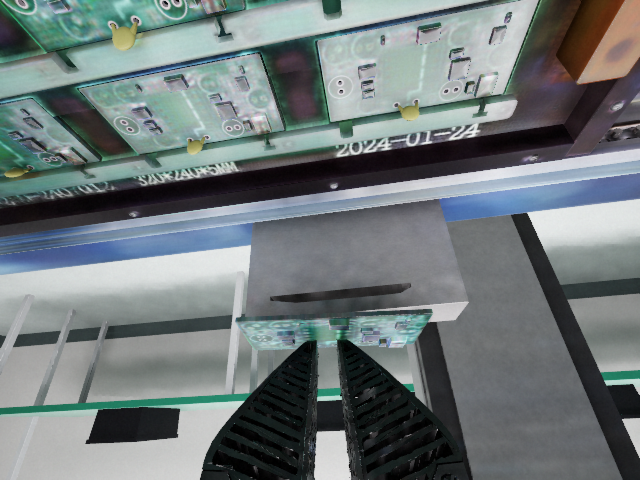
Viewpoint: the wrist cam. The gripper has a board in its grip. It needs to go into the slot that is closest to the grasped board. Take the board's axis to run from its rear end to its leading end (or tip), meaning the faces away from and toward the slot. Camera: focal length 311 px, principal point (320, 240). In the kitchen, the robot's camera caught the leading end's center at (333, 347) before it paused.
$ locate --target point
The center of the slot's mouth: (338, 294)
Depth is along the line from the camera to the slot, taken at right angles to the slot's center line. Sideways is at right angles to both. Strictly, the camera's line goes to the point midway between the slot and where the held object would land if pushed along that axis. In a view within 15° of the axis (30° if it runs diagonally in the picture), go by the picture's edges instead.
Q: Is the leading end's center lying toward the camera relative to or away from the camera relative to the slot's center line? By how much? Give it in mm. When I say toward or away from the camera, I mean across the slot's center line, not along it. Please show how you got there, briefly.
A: Leading end at (333, 347), slot at (338, 294)
Gap along the axis ≈ 7.0 mm
Pushed straight in, it lands at (336, 350)
Its miss has a component of 49.4 px toward the camera
Scale that way ≈ 2.18 px/mm
Offset = 49.4 / 2.18 = 22.7 mm
So: 22.7 mm toward
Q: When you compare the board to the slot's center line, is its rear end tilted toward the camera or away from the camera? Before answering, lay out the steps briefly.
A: If it were straight, the board would be seen about 13° from end-on
It's seen about 17° from end-on
Its rear end leans 17 - 13 = 4° away from the camera, so its leading end points toward the camera
So: away
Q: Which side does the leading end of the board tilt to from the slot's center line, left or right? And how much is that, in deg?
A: 9° left
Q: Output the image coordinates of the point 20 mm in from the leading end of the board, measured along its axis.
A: (333, 330)
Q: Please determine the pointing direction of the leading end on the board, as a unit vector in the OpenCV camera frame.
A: [0.04, 0.59, 0.81]
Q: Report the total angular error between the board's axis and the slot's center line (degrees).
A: 10
